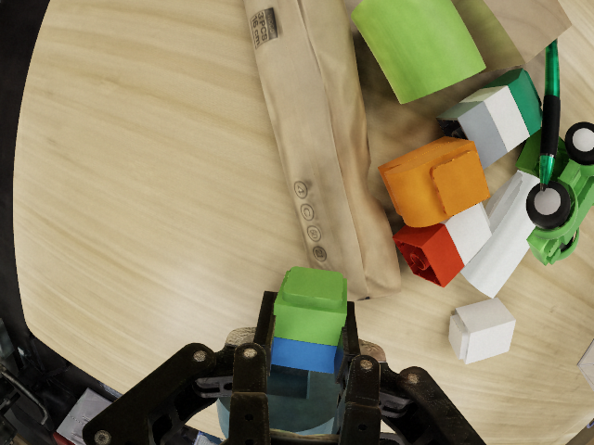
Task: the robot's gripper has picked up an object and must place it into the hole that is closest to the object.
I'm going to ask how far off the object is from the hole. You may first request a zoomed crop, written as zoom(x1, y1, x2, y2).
zoom(190, 230, 400, 440)
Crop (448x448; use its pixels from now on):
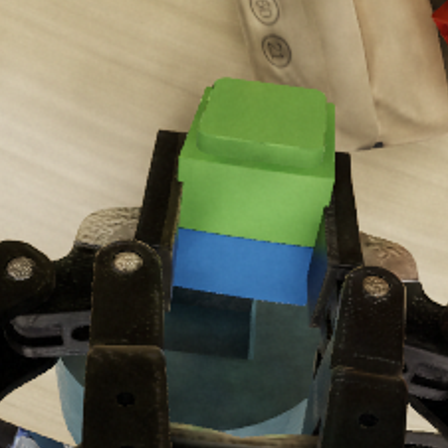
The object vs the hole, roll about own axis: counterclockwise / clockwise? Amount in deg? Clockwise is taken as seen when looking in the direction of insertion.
Clockwise, 5°
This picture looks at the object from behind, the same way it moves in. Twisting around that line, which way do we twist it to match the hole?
Counterclockwise.
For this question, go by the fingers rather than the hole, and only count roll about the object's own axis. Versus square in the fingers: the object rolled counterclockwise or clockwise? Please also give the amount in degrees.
Clockwise, 5°
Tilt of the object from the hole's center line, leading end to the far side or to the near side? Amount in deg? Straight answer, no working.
0°
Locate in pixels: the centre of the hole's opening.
(196, 308)
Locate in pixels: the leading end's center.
(247, 253)
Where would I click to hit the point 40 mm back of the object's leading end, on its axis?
(264, 122)
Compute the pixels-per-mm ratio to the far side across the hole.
2.6
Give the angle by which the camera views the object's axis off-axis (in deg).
47°
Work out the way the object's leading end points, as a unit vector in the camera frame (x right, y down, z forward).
[-0.08, 0.94, 0.33]
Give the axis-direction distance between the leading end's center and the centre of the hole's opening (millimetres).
23 mm
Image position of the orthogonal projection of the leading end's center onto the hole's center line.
(202, 249)
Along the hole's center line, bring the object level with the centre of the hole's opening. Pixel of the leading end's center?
(237, 311)
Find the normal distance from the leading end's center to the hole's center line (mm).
11 mm
